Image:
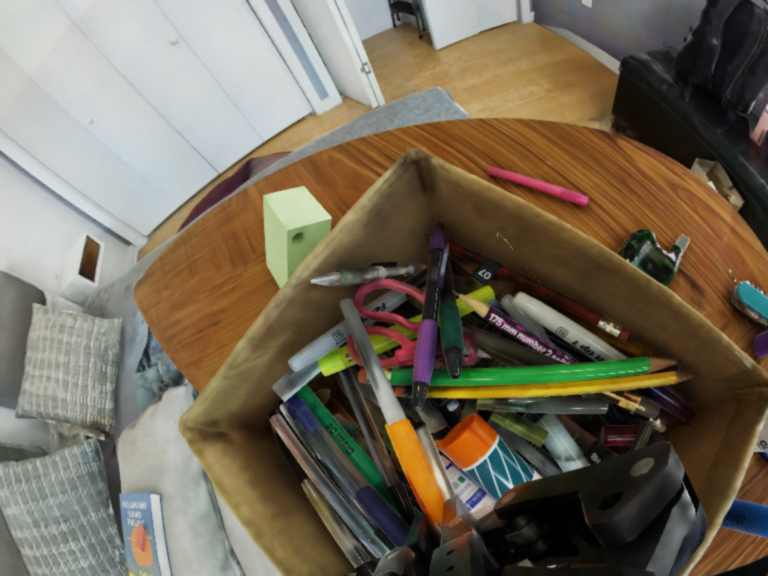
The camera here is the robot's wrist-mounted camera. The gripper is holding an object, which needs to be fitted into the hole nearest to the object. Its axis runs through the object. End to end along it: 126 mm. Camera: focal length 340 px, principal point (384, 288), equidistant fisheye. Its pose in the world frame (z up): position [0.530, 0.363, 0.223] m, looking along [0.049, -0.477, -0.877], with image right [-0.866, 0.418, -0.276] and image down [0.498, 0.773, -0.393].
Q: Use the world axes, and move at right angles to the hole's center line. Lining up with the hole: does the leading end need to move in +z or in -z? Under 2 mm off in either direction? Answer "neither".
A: -z
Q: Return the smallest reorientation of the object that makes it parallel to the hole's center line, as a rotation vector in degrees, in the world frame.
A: [-6, -1, 11]
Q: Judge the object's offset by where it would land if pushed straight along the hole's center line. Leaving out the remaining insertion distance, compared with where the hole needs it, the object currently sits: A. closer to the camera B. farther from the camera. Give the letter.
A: A
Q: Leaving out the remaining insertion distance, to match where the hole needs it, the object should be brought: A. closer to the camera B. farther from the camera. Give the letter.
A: B
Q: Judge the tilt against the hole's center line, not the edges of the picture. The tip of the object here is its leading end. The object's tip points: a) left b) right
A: b
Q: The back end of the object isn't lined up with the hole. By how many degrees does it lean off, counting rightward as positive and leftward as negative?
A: -12°
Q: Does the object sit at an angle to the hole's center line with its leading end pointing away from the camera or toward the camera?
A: away
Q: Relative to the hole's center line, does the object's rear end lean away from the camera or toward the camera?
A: toward
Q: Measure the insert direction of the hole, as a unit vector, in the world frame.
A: [0.18, -0.98, 0.00]
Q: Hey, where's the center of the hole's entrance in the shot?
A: (298, 238)
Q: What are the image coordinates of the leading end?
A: (345, 302)
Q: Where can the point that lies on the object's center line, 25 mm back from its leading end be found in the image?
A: (360, 338)
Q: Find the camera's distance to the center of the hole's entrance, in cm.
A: 23.7 cm
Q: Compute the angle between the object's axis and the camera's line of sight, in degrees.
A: 55
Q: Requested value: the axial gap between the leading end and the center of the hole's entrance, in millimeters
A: 65.7
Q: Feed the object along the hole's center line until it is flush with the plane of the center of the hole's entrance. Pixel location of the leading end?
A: (297, 235)
